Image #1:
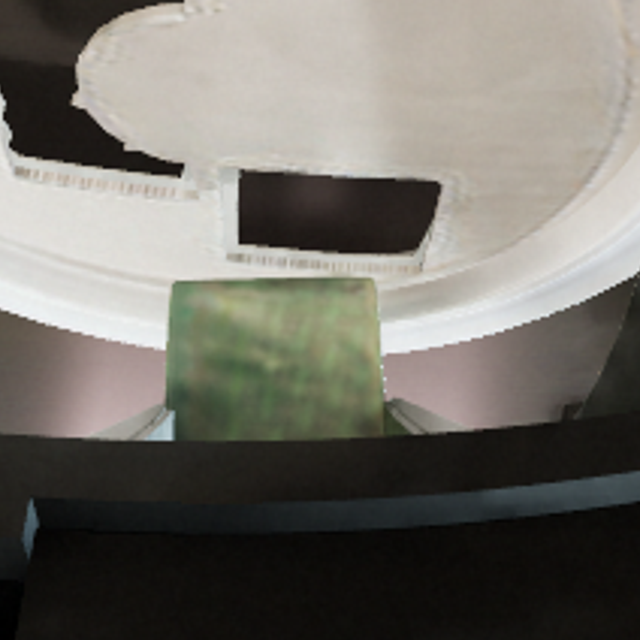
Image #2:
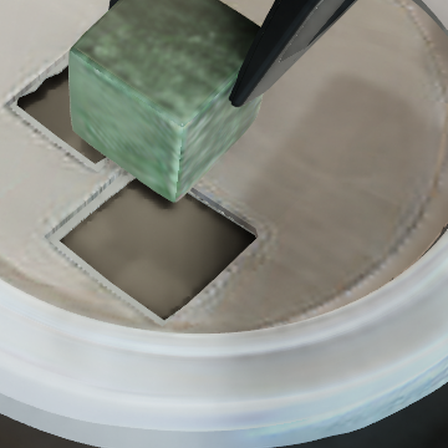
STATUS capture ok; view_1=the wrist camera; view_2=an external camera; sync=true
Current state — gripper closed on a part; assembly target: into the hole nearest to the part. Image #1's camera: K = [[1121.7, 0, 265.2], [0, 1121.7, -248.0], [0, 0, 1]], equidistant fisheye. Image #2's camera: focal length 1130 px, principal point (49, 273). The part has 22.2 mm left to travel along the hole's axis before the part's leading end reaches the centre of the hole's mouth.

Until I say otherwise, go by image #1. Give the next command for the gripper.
Tilt the part's tail end 5.9° left and 5.2° to the near side, pivoting on its leading end. Move the part 7.4 mm right and 11.7 mm to the far side. Then push it straight in.
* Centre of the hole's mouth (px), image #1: (328, 226)
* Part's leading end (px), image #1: (275, 308)
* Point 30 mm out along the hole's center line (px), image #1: (316, 384)
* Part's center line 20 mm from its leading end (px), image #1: (277, 431)
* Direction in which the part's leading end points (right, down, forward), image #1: [-0.01, -0.67, 0.74]
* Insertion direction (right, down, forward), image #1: [0.09, -0.60, 0.80]
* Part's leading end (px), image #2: (164, 125)
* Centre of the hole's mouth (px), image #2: (151, 236)
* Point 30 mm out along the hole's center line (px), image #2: (154, 149)
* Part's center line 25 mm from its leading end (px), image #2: (170, 55)
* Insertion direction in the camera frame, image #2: [0.05, 0.57, 0.82]
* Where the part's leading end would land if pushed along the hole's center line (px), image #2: (161, 189)
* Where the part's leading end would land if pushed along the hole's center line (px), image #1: (287, 189)
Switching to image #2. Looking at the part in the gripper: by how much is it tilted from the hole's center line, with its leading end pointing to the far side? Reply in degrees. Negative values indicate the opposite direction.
7.8
